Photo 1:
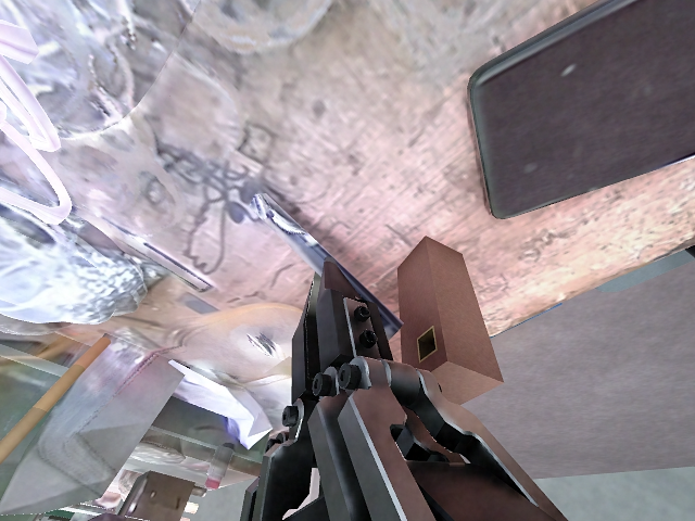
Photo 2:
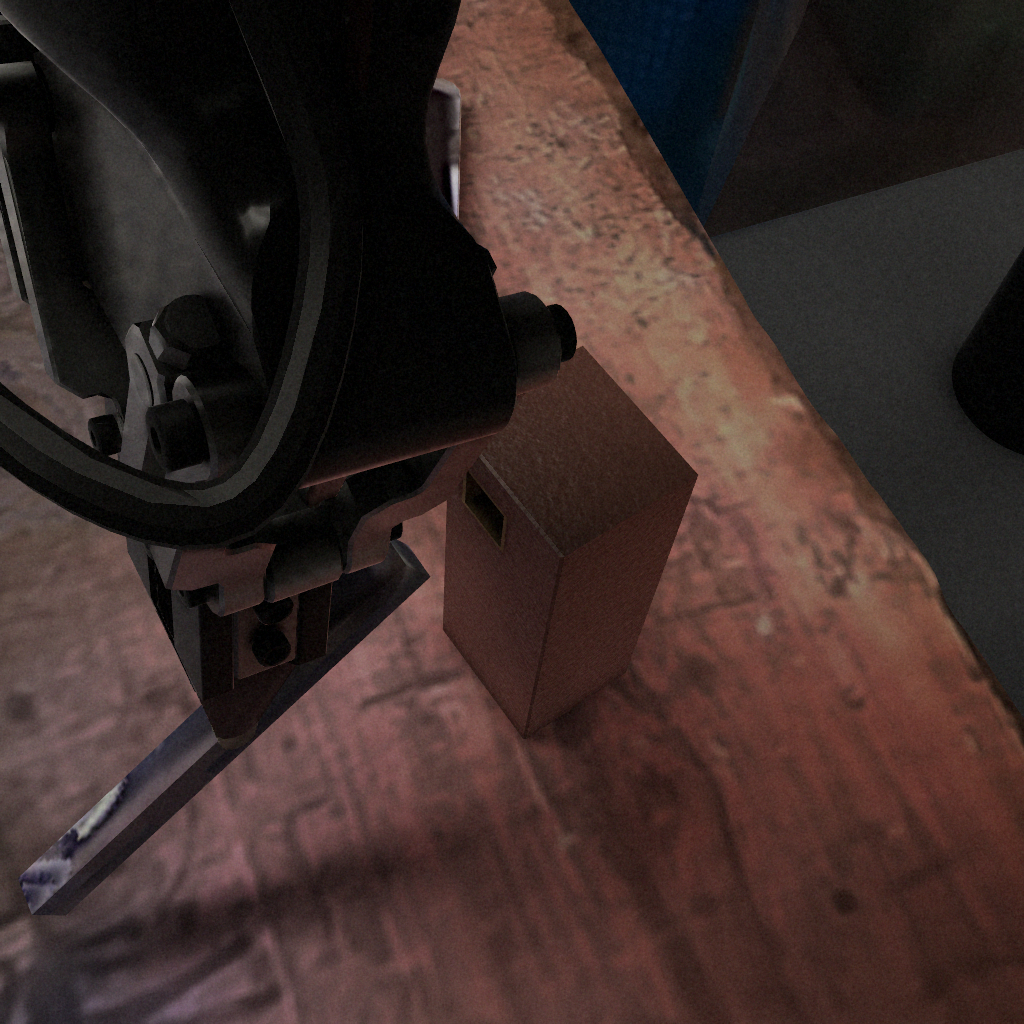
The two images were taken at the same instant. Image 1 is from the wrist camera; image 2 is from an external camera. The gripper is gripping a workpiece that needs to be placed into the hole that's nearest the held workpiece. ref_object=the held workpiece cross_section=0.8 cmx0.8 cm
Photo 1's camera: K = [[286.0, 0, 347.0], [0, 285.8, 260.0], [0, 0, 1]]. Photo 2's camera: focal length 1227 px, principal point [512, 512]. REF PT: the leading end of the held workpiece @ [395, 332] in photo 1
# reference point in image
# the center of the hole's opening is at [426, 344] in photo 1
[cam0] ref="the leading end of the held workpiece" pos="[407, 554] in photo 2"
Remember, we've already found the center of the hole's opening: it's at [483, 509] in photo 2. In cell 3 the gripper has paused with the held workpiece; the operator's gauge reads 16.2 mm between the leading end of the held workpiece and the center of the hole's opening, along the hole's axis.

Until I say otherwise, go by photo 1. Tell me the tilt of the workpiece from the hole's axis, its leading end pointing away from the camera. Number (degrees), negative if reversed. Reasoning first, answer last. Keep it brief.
If it were straight, the workpiece would be seen about 63° from end-on
It's seen about 86° from end-on
Its rear end leans 86 - 63 = 23° further from the camera, so its leading end points nearer to the camera
So: -23
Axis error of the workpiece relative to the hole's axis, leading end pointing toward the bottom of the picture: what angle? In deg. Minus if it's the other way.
+23
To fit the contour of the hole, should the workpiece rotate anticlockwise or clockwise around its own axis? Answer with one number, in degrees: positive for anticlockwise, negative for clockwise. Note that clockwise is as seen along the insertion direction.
-9
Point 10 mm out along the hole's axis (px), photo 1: [407, 336]
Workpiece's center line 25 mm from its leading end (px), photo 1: [355, 293]
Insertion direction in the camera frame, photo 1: [0.89, 0.39, 0.22]
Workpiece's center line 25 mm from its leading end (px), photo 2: [306, 649]
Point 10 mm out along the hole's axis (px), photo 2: [436, 536]
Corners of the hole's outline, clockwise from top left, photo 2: [466, 469], [503, 516], [500, 547], [465, 502]
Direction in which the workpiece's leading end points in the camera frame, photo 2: [0.72, -0.67, -0.16]
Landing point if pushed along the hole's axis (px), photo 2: [484, 509]
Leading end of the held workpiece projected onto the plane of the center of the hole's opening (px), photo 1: [426, 344]
